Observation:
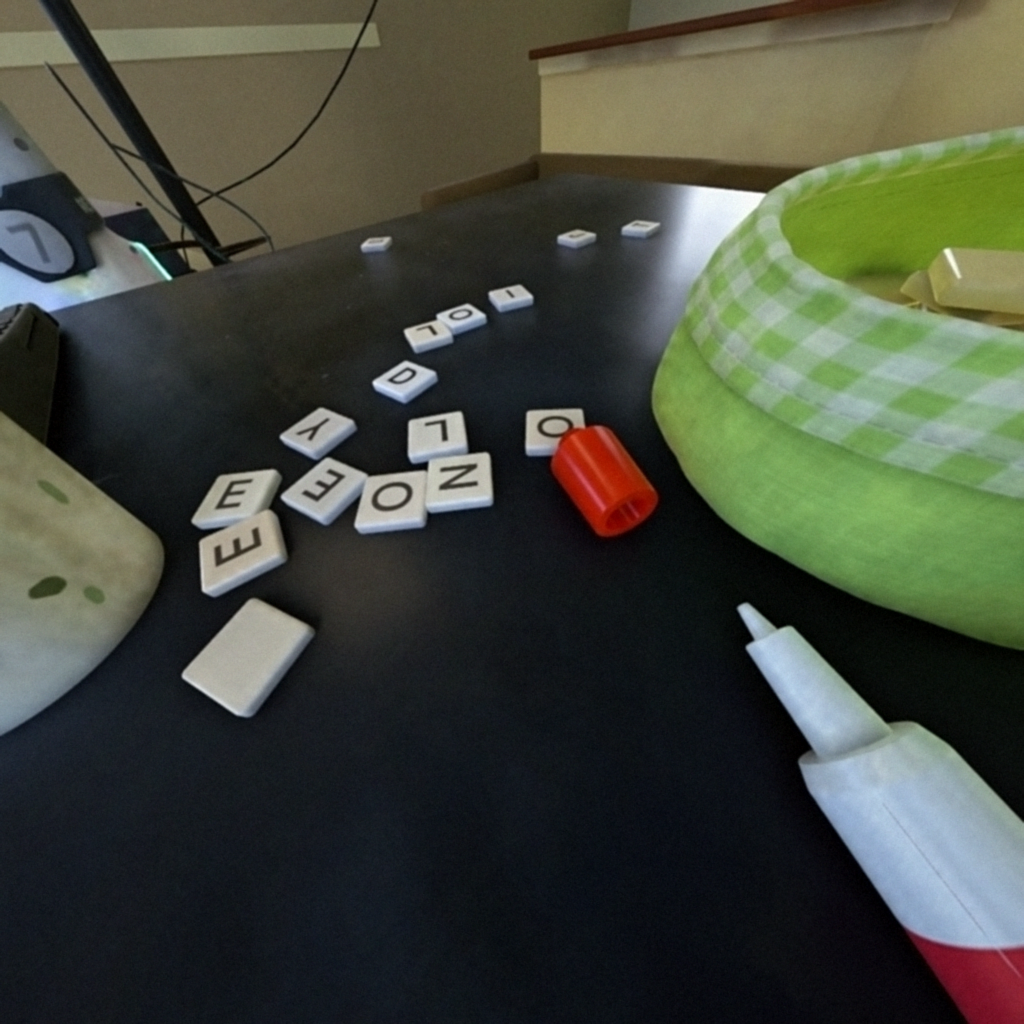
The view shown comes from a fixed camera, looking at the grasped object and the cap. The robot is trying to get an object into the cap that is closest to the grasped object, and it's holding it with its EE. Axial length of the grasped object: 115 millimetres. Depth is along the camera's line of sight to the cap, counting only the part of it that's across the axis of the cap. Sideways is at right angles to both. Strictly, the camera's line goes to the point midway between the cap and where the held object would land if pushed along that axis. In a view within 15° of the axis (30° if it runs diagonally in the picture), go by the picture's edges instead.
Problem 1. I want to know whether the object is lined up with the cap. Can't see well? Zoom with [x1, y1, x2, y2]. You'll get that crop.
[500, 330, 960, 790]
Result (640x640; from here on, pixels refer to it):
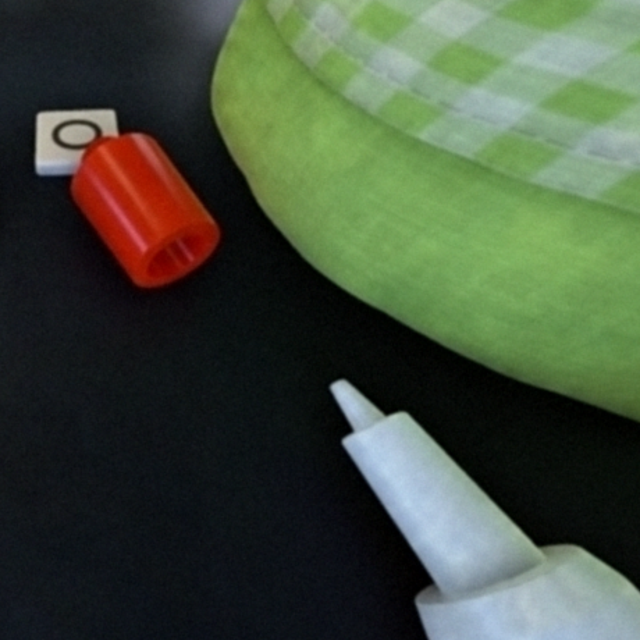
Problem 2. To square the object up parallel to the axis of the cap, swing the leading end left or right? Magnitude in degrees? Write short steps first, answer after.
Leading end at (336, 382)
20 mm back along its center line: (472, 550)
If it were straight, that would be at (474, 549)
The difference has a component of 2.5 px left
At about 10.44 px/mm, that's 2.5 / 10.44 = 0.2 mm
Its back end leans asin(0.2 / 20) = 1° that way, so its leading end points right
Answer: 1° left
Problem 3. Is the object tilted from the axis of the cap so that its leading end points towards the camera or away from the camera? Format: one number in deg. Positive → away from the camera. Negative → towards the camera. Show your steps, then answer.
If it were straight, the object would be seen about 83° from end-on
It's seen about 82° from end-on
Its back end leans 83 - 82 = 1° towards the camera, so its leading end points away from the camera
Answer: 1
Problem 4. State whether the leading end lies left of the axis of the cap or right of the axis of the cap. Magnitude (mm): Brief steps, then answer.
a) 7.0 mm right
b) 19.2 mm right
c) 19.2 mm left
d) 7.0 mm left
Leading end at (336, 382), cap at (176, 257)
Gap along the axis ≈ 26.7 mm
Pushed straight in, it lands at (217, 238)
Its miss has a component of 44.0 px right
Scale that way ≈ 6.3 px/mm
Offset = 44.0 / 6.3 = 7.0 mm
Answer: a
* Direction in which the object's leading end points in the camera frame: [-0.32, -0.73, 0.60]
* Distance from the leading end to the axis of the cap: 7.5 mm
